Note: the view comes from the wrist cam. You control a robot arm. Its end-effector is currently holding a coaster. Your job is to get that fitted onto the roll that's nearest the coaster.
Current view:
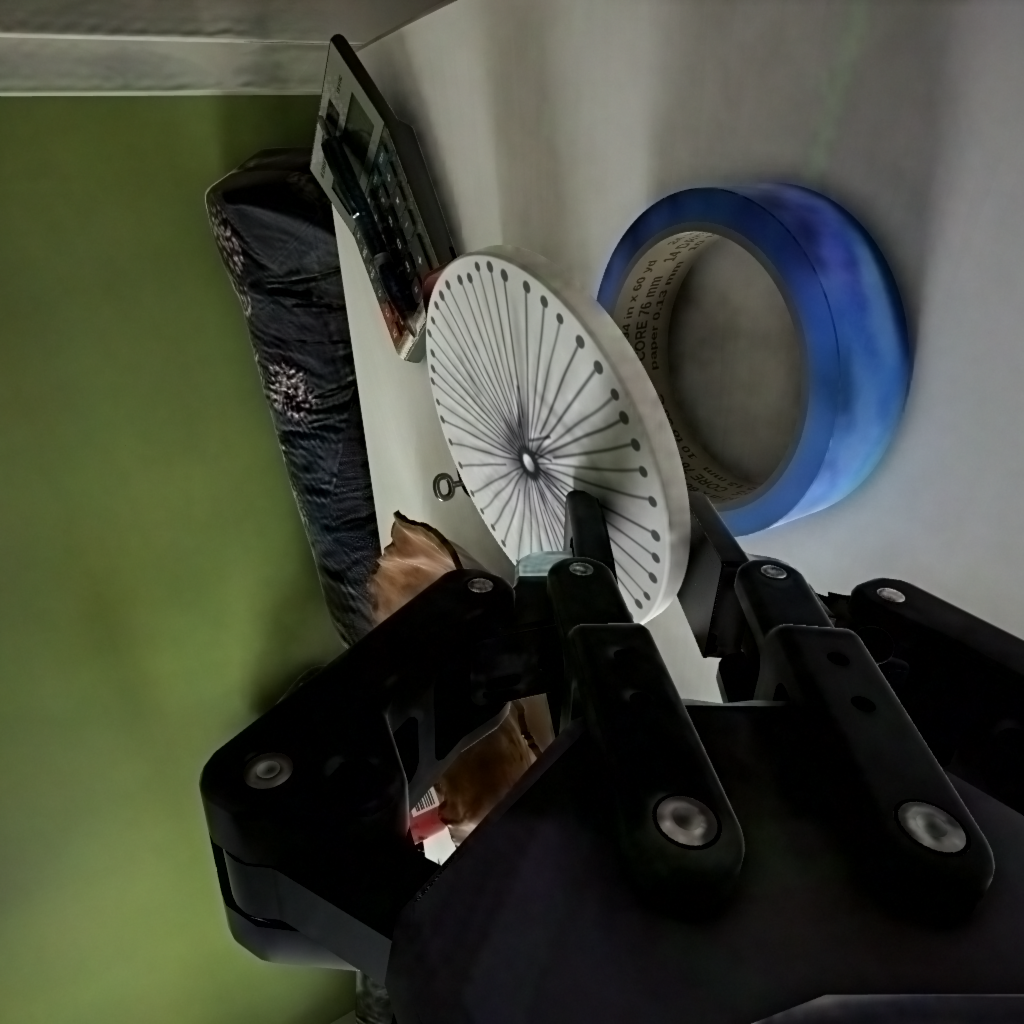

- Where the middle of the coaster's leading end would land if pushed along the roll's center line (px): (681, 412)
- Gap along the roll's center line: 45 mm
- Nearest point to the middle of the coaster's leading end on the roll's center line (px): (553, 404)
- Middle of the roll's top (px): (689, 374)
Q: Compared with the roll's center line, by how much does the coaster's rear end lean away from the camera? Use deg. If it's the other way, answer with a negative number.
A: 0
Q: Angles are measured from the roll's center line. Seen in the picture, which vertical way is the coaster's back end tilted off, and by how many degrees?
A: Down, 10°
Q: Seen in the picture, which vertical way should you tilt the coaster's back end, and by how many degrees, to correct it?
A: Up, 10°
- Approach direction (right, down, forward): [0.87, -0.25, 0.42]
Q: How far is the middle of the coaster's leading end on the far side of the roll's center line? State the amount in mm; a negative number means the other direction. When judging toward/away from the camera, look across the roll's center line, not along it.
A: 6
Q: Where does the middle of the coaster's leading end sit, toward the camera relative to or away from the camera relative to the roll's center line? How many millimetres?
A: 6 mm away
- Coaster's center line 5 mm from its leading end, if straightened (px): (533, 449)
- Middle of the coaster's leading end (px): (549, 445)
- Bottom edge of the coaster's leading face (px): (618, 616)
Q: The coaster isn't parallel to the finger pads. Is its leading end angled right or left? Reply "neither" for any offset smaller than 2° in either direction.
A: Right
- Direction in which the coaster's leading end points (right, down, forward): [0.82, -0.42, 0.39]
